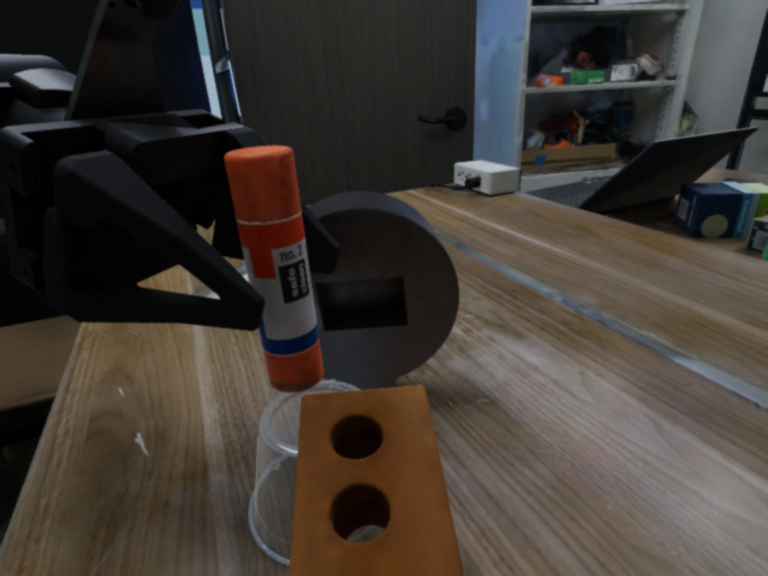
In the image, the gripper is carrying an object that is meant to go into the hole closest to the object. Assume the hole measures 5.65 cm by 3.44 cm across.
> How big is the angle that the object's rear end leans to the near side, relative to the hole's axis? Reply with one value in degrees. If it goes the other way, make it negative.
-14
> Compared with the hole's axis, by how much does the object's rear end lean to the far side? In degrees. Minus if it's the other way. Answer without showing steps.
14
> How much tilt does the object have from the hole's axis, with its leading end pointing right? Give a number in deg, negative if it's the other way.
0
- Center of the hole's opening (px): [362, 304]
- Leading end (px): [367, 411]
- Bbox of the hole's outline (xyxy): [315, 276, 407, 331]
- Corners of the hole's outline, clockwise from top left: [315, 282], [406, 276], [407, 325], [320, 331]
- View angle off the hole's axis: 26 degrees
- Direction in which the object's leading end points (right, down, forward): [-0.08, -0.61, 0.79]
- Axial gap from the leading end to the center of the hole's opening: 103.1 mm
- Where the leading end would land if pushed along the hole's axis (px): [361, 303]
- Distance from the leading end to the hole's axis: 0.7 mm
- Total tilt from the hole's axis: 14 degrees
